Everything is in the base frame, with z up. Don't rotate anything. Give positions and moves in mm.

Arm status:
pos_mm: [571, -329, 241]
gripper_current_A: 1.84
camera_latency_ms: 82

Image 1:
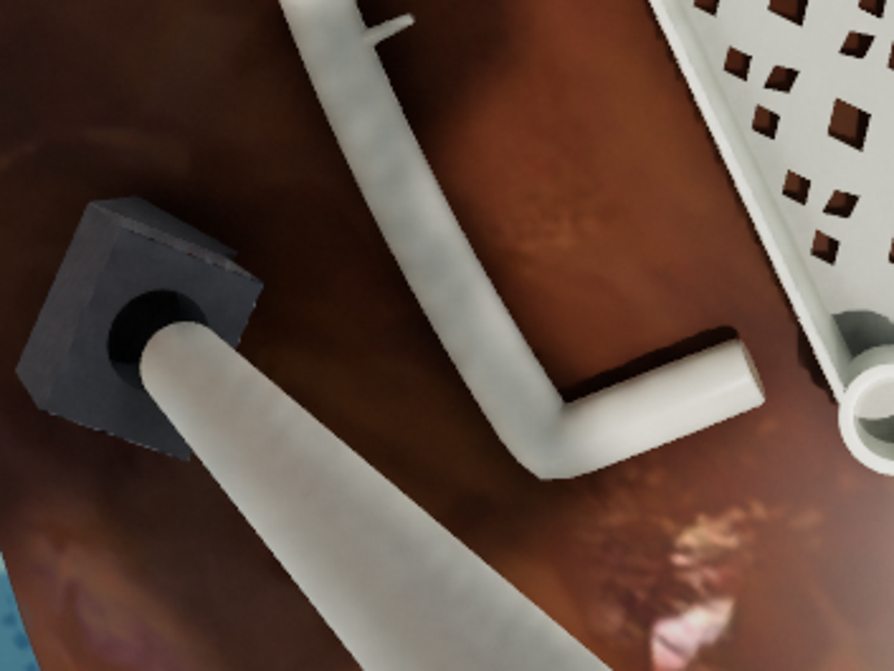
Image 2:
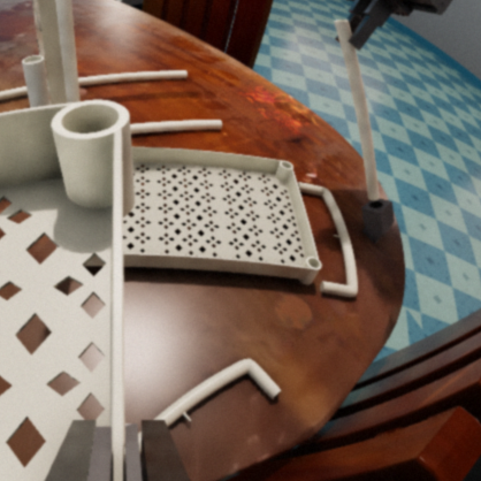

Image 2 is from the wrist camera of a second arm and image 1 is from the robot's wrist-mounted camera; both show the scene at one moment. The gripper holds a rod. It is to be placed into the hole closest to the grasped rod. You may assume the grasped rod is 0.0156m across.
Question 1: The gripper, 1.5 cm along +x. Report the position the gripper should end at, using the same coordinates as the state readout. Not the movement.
[586, -329, 241]

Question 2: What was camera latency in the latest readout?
82 ms
